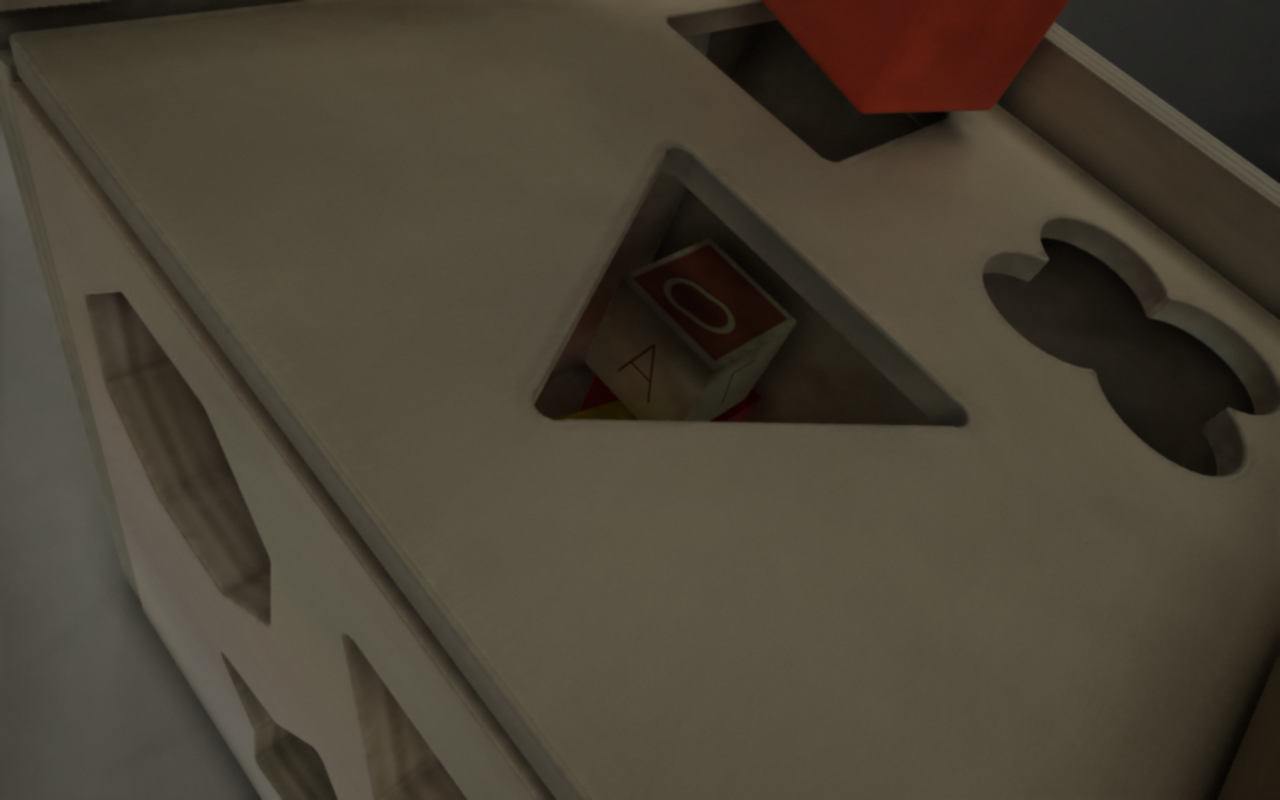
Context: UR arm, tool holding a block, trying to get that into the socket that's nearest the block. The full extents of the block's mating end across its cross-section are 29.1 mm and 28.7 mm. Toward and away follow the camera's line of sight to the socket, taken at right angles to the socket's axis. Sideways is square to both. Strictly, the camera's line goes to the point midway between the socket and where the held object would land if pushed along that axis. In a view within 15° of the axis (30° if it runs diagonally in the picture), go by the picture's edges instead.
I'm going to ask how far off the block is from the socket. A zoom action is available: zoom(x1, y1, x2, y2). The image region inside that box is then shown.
zoom(530, 0, 1150, 620)
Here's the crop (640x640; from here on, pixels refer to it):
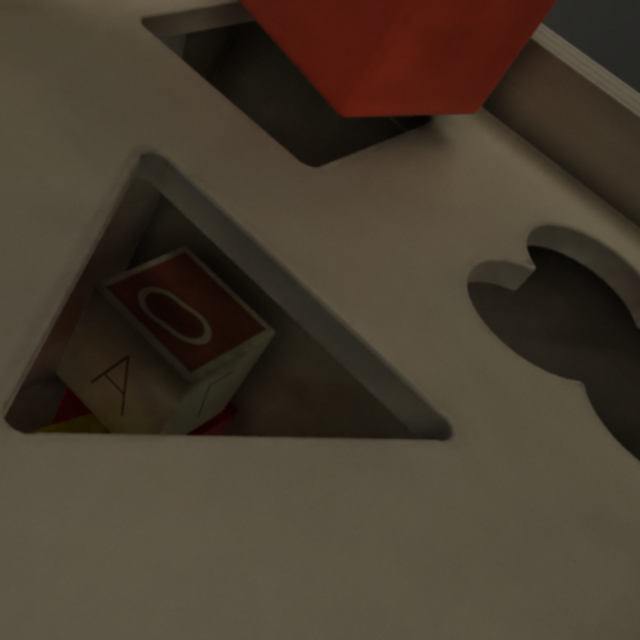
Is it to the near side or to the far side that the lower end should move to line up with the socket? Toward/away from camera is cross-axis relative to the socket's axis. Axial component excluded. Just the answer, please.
near side
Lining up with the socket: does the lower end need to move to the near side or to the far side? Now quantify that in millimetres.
4.4 mm to the near side
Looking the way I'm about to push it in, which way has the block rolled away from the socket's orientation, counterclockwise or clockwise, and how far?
Clockwise, 15°.
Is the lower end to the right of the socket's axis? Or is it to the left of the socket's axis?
right
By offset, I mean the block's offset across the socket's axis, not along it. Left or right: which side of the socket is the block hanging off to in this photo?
right
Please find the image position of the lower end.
(355, 58)
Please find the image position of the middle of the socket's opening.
(291, 71)
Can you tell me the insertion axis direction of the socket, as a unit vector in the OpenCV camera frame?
[-0.32, 0.60, 0.73]
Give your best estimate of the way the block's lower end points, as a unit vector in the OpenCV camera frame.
[-0.31, 0.60, 0.74]
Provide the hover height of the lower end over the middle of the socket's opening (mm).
4.3
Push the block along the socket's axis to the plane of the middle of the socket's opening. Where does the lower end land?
(340, 83)
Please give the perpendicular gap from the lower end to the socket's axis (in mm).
8.5
